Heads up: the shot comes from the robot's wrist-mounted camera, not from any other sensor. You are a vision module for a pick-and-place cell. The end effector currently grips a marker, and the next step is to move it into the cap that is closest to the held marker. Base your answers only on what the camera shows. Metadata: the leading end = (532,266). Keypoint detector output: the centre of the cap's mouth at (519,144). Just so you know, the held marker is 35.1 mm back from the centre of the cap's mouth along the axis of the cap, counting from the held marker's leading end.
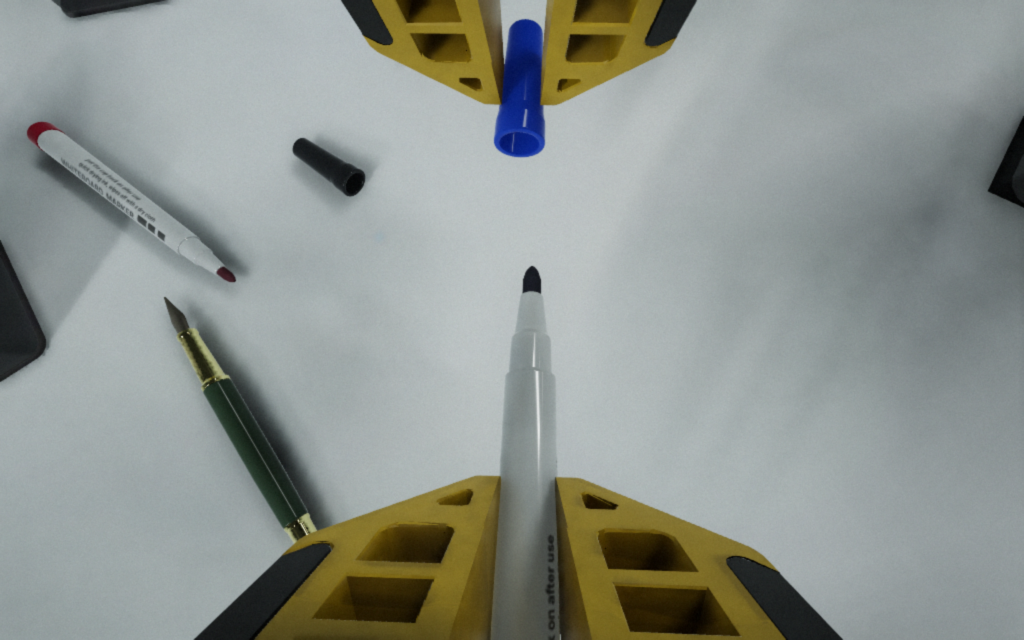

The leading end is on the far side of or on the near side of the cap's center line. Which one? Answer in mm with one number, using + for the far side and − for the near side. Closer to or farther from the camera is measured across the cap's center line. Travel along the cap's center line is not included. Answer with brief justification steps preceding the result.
Leading end at (532,266), cap at (519,144)
Gap along the axis ≈ 35.1 mm
Pushed straight in, it lands at (538,139)
Its miss has a component of 5.6 px to the near side
Scale that way ≈ 2.13 px/mm
Offset = 5.6 / 2.13 = 2.6 mm
So: -2.6
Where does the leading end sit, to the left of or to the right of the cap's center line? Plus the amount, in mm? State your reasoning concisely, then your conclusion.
Leading end at (532,266), cap at (519,144)
Gap along the axis ≈ 35.1 mm
Pushed straight in, it lands at (538,139)
Its miss has a component of 18.9 px right
Scale that way ≈ 3.75 px/mm
Offset = 18.9 / 3.75 = 5.0 mm
So: Right, 5.0 mm
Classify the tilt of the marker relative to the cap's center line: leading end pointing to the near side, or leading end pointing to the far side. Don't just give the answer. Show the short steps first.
If it were straight, the marker would be seen about 72° from end-on
It's seen about 57° from end-on
Its back end leans 72 - 57 = 15° to the near side, so its leading end points to the far side
So: Far side
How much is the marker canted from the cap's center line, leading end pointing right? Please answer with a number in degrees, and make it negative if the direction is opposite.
-1
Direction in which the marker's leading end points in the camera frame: [0.04, -0.89, 0.45]
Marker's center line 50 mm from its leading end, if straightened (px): (521,476)
